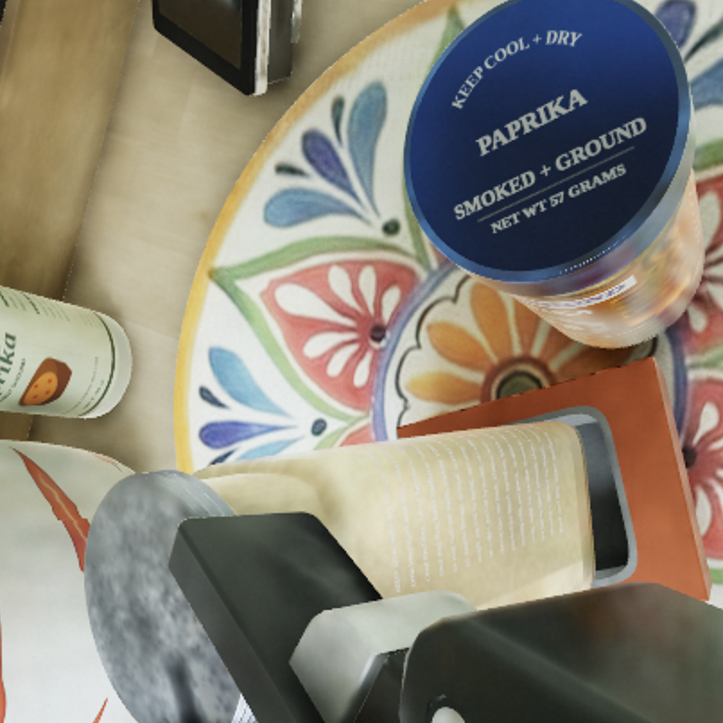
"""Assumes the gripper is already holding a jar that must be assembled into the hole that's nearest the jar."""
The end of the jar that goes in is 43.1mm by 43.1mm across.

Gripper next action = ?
Tilt the jar's back end 16 degrees right and 7 degrees up in the image, pivoting on its leading end. Turn it 9 degrees counterclockwise, as seen from its back end. Then slide it straight in.
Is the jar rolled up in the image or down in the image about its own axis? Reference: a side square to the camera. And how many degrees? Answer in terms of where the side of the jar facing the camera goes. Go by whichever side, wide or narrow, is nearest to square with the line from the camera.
Down, 13 degrees
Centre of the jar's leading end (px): (514, 510)
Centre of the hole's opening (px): (533, 507)
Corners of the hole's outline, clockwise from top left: (442, 447), (598, 407), (635, 574), (474, 600)
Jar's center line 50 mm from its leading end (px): (387, 547)
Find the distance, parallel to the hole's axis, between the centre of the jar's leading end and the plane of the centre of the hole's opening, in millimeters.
Hard to tell when looking along the axis: about 7 to 29 mm. A look from the side would settle it.
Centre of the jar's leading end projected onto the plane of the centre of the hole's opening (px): (532, 507)
